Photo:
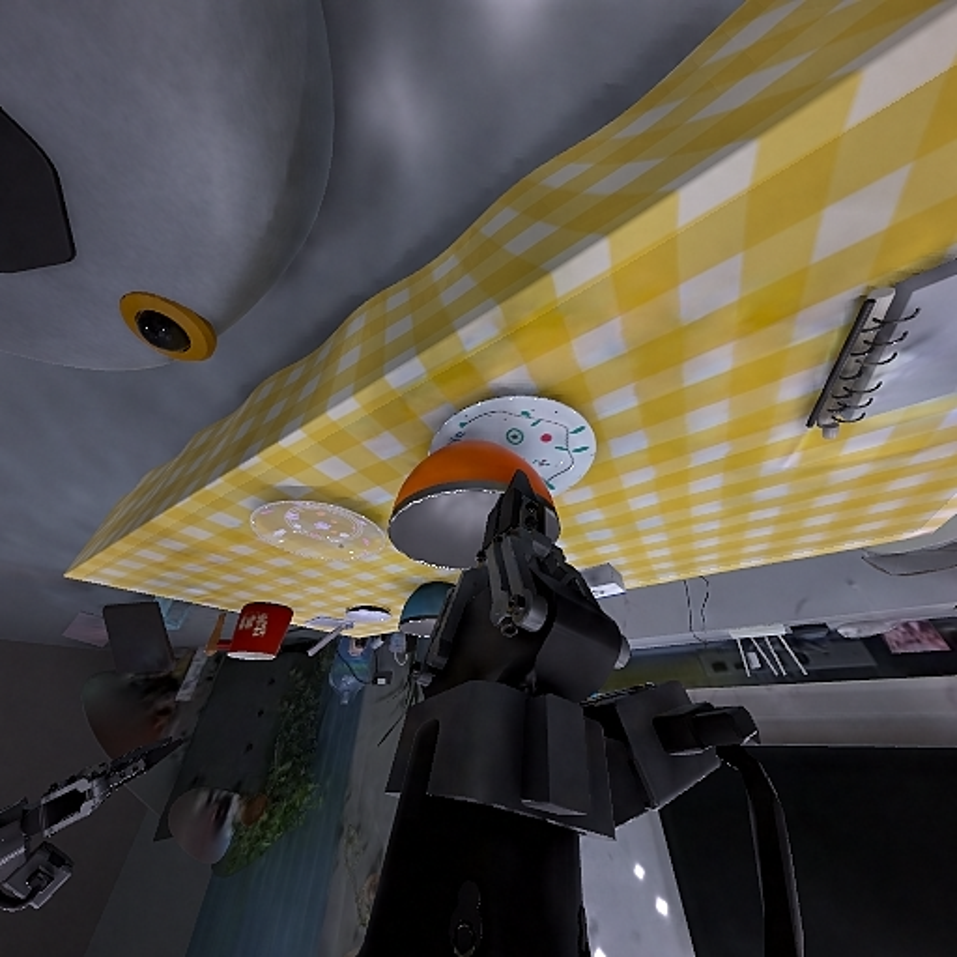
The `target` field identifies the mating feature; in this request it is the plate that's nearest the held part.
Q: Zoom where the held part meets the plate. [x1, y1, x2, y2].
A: [270, 330, 620, 680]
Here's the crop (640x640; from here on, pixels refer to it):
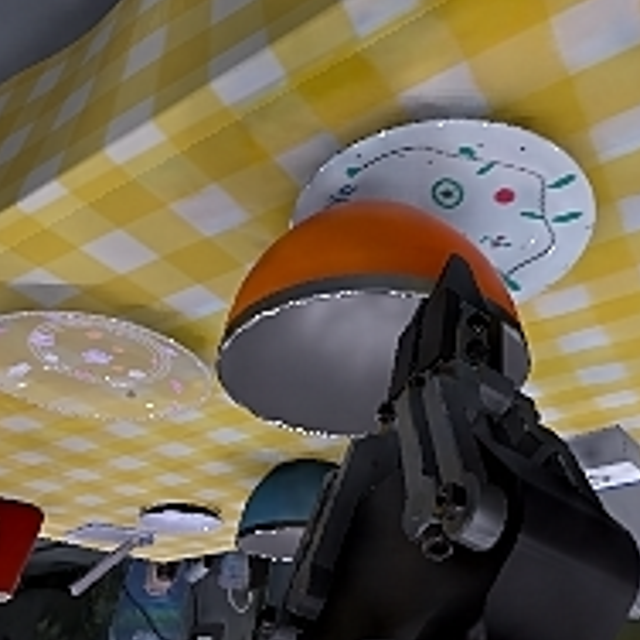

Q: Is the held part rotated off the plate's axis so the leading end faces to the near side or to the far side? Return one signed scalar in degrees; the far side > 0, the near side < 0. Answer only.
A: 0

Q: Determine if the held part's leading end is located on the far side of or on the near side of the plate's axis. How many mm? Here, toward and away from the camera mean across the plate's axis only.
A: Can't tell exactly from this view: somewhere between 6.0 mm to the near side and 5.0 mm to the far side. I'd look again from closer, or from another side.
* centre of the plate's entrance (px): [440, 243]
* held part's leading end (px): [372, 248]
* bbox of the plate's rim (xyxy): [307, 137, 577, 316]
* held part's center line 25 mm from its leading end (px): [373, 292]
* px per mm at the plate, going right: 2.1
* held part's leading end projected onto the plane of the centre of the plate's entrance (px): [372, 243]
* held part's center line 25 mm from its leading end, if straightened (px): [373, 292]
